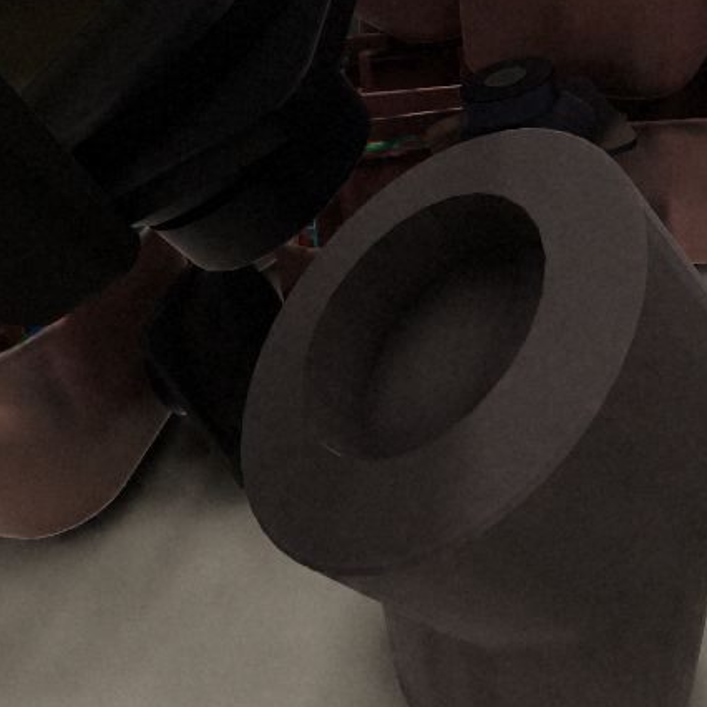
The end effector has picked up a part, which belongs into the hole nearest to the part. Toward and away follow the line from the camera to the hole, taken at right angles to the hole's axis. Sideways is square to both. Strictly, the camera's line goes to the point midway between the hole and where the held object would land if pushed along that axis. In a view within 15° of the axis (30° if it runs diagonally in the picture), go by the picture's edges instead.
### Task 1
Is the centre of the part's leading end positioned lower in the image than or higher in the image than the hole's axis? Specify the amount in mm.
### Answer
higher, 2.1 mm
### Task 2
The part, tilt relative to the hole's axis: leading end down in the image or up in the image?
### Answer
down
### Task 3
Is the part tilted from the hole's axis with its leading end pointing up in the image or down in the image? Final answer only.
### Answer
down
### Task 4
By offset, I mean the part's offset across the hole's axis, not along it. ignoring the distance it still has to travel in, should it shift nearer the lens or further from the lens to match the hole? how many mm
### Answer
further from the lens, 1.9 mm
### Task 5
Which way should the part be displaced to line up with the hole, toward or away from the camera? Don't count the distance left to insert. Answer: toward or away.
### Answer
away
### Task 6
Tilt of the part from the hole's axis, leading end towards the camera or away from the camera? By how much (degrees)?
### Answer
away, 3 degrees
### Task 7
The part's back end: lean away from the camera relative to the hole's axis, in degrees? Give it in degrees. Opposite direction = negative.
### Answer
-3
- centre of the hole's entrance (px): (413, 313)
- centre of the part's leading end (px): (281, 179)
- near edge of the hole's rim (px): (495, 386)
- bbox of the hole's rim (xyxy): [301, 192, 545, 461]
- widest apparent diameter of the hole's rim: 311 px
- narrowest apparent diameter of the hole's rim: 186 px
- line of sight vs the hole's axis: 54 degrees
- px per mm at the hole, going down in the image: 7.0
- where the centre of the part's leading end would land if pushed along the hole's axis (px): (428, 307)
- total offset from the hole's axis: 2.8 mm
